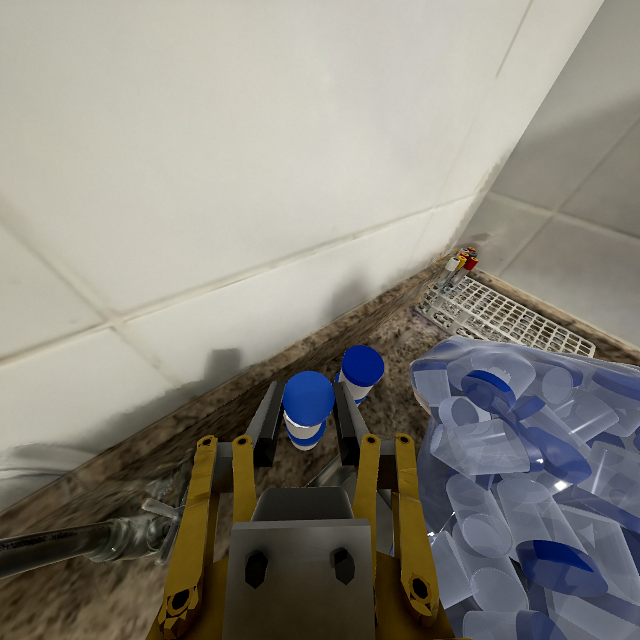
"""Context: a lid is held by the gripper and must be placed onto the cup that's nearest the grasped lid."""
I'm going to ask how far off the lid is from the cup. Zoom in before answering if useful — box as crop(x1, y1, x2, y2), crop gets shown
crop(260, 340, 360, 440)
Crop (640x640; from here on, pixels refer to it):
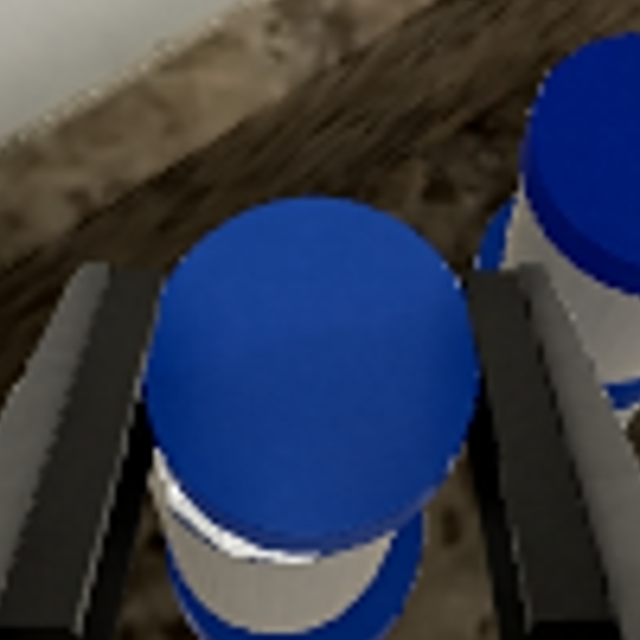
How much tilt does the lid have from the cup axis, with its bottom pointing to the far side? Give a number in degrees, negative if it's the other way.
3
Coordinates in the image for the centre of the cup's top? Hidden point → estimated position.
[285, 403]
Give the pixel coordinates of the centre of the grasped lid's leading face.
[311, 376]
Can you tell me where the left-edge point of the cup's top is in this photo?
[148, 395]
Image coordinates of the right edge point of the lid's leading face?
[473, 384]
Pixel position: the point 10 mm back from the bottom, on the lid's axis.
[312, 353]
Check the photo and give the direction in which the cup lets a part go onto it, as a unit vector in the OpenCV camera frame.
[-0.07, 0.65, 0.75]
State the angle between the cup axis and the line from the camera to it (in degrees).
19°
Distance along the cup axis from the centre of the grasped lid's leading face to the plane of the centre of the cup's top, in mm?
Can't tell exactly at this size: probably 3 to 25 mm. A closer look would help.
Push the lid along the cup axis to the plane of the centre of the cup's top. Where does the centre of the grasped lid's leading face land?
[309, 400]
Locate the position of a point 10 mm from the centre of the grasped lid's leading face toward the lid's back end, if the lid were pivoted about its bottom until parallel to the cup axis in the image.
[314, 349]
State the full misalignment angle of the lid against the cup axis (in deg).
3°
